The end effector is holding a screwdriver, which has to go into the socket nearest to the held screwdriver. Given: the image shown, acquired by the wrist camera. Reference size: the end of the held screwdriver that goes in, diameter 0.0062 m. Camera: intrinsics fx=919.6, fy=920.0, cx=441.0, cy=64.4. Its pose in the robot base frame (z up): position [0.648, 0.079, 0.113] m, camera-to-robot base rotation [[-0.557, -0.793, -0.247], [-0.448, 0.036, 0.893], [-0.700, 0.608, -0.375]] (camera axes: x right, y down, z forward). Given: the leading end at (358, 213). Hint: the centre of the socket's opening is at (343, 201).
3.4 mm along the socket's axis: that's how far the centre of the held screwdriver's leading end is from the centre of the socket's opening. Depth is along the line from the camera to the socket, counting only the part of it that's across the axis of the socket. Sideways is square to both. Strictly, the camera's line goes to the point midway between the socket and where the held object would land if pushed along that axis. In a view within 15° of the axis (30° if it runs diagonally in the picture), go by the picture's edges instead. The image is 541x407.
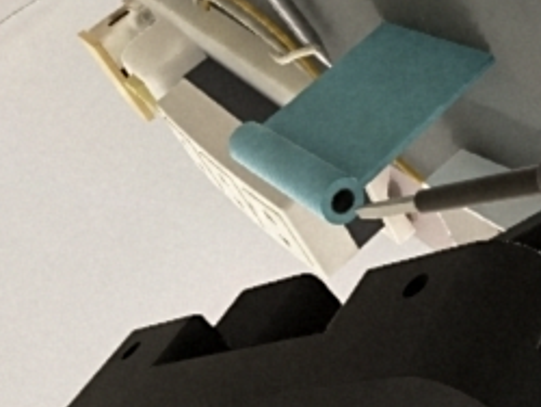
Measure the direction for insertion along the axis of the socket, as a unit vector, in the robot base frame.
[0.30, 0.95, 0.00]
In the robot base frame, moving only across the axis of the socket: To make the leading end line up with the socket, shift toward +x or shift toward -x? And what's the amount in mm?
+x, 3.7 mm
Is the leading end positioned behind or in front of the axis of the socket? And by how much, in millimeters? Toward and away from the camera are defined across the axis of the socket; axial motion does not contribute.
behind, 3.9 mm
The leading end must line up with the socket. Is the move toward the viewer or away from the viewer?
toward
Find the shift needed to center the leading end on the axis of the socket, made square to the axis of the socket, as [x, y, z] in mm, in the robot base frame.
[3.7, -1.2, 0.8]
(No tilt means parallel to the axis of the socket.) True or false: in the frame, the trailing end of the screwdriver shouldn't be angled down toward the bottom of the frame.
False
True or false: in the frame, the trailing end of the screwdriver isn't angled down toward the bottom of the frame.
True
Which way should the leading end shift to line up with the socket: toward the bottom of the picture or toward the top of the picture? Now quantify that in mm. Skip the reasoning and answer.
up, 0.6 mm
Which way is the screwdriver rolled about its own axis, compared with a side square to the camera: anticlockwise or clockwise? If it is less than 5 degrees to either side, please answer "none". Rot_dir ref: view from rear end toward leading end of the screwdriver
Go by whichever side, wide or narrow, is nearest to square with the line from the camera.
anticlockwise
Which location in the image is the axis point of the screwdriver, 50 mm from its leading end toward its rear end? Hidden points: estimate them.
(479, 191)
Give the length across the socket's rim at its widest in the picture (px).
27 px
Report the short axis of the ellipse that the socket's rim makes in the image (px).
21 px
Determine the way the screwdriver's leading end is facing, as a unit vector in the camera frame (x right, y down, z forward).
[-0.62, 0.22, 0.75]
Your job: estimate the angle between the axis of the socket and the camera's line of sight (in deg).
37 degrees
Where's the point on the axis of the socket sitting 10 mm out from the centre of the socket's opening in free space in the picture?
(362, 213)
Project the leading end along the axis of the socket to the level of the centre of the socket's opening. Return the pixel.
(351, 209)
